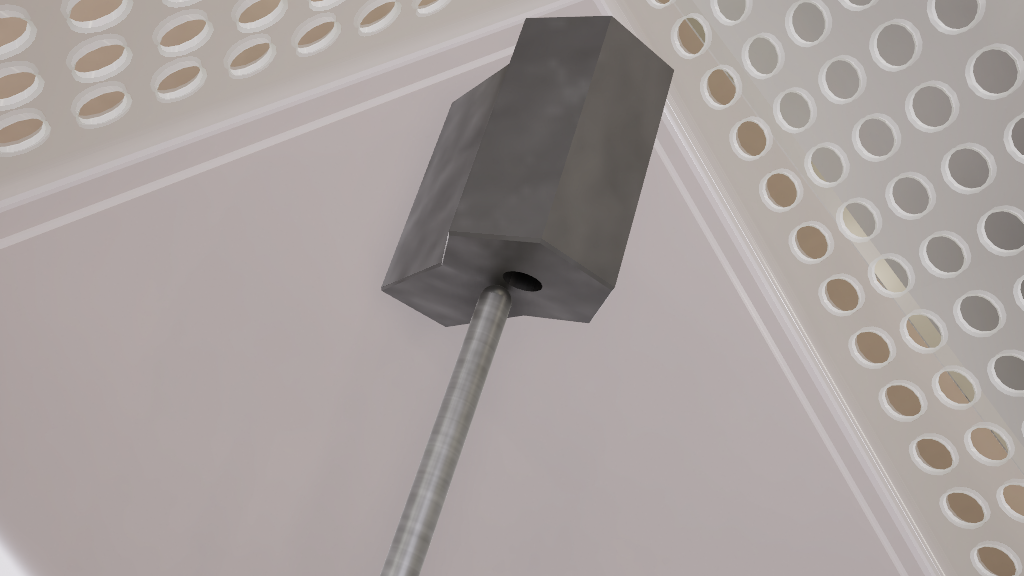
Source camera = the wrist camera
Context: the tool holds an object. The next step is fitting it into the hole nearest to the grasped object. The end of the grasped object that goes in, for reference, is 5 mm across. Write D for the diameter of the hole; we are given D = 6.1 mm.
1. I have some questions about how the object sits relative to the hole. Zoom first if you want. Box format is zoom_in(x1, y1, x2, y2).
zoom_in(370, 240, 590, 460)
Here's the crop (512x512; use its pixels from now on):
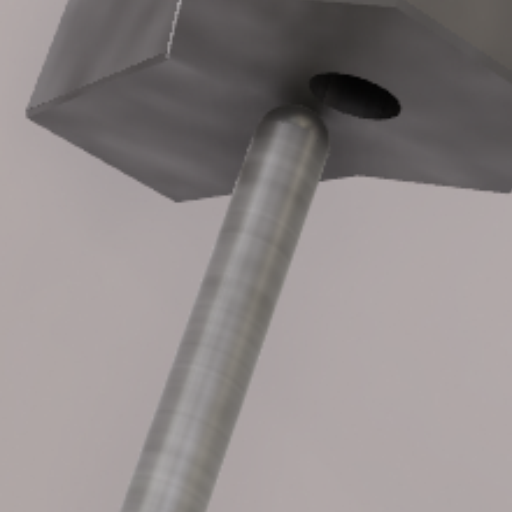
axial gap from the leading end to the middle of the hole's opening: 0.1 mm
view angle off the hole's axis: 66 degrees
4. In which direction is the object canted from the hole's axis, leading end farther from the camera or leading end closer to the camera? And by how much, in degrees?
0 degrees
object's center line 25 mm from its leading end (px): (178, 468)
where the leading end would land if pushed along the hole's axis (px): (303, 108)
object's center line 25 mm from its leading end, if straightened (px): (184, 471)
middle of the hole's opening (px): (354, 96)
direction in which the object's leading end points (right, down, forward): [0.30, -0.87, 0.40]
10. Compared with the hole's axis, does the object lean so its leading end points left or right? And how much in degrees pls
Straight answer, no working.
right, 1 degree
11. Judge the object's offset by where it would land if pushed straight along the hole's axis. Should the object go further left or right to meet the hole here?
right
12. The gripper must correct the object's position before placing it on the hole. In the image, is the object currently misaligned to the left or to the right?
To the left
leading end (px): (303, 109)
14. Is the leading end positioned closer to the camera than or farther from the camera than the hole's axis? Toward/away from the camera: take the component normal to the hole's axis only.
farther
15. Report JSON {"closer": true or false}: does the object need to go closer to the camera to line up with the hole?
{"closer": true}
